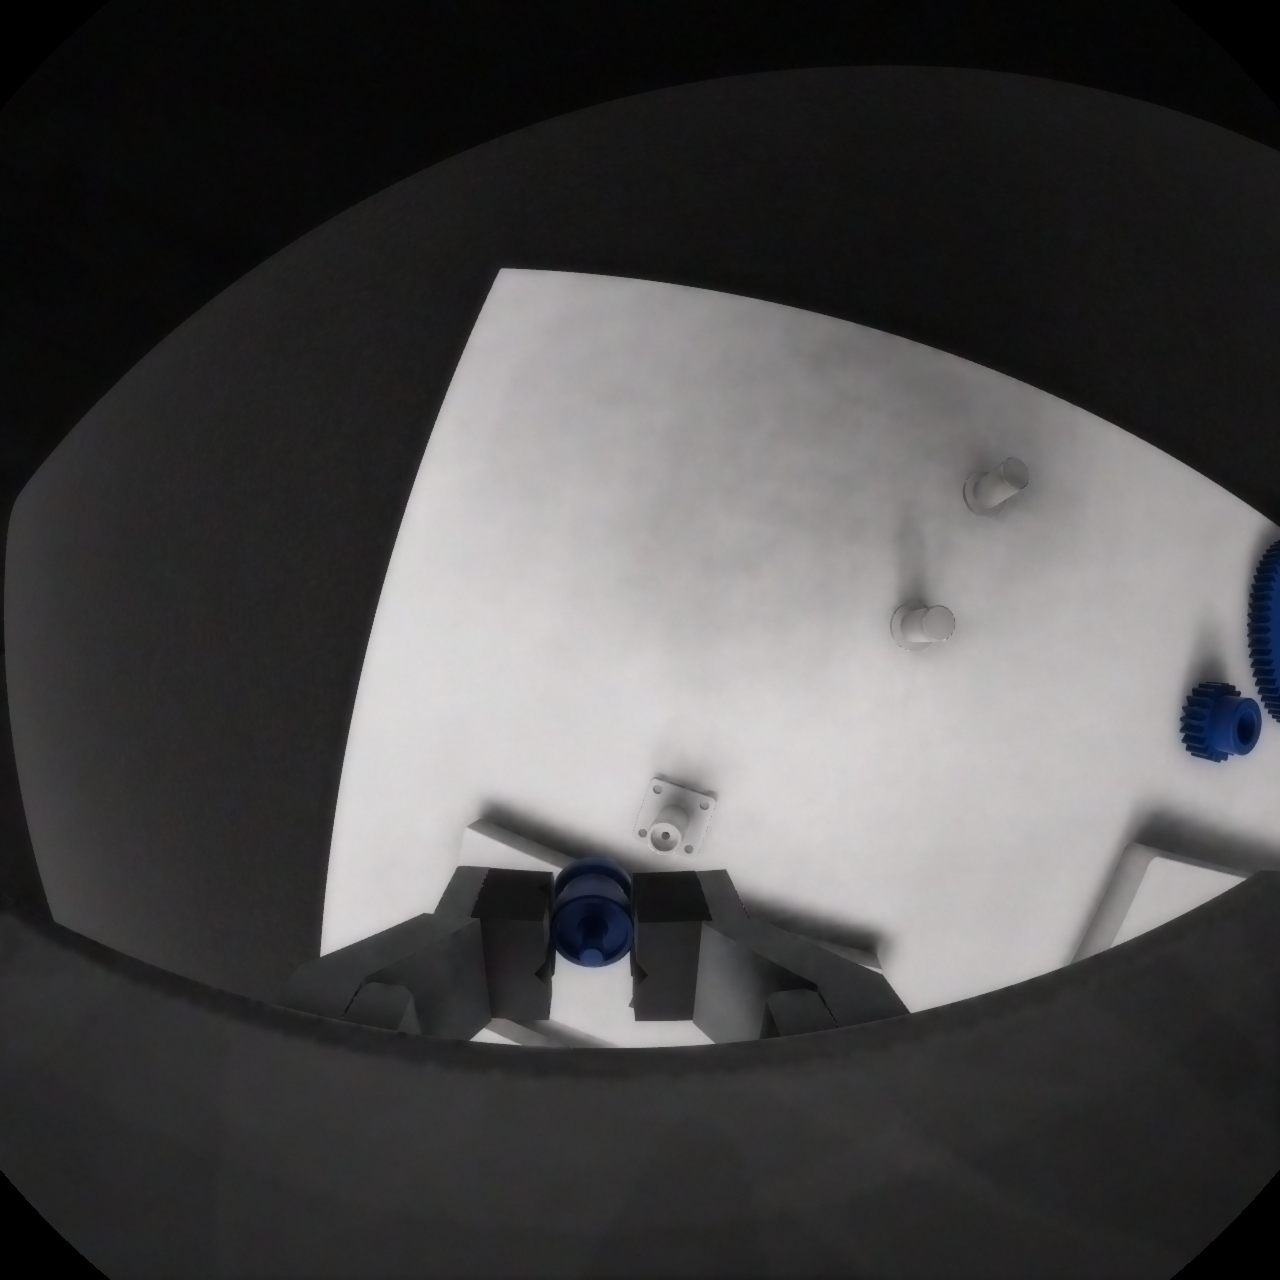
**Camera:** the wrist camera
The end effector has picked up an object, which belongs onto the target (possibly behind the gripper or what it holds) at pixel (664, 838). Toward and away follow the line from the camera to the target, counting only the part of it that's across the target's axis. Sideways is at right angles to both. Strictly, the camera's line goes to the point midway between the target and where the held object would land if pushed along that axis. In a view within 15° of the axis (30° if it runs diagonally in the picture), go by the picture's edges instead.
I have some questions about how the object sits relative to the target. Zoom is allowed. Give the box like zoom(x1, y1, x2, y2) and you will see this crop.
zoom(480, 750, 770, 1040)
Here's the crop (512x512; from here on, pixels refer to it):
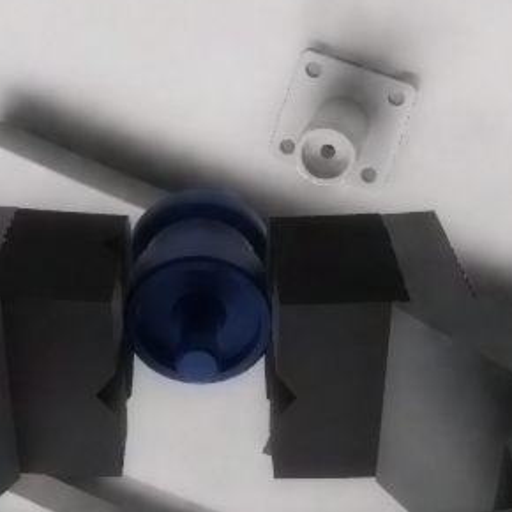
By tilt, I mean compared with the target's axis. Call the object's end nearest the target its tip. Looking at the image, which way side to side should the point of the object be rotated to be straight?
Right
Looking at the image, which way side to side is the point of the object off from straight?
Left
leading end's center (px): (200, 252)
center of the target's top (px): (325, 156)
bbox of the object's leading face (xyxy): [129, 188, 271, 313]
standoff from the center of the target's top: 33 mm
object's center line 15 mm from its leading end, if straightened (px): (153, 319)
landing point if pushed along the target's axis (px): (269, 151)
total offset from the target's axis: 7 mm
